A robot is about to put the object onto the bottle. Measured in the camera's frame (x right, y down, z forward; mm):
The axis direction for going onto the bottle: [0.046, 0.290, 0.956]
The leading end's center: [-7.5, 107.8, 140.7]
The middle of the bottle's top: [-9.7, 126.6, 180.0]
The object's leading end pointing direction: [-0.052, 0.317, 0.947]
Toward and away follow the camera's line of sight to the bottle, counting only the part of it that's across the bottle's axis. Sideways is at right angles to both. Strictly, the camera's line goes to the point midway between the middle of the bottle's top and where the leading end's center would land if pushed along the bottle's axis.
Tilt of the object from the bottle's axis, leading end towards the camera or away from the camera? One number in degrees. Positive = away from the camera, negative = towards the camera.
3
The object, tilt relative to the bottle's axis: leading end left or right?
left
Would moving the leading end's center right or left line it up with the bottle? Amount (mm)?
2.3 mm left
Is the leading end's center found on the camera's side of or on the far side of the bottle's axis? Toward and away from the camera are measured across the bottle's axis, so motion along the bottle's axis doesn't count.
camera's side
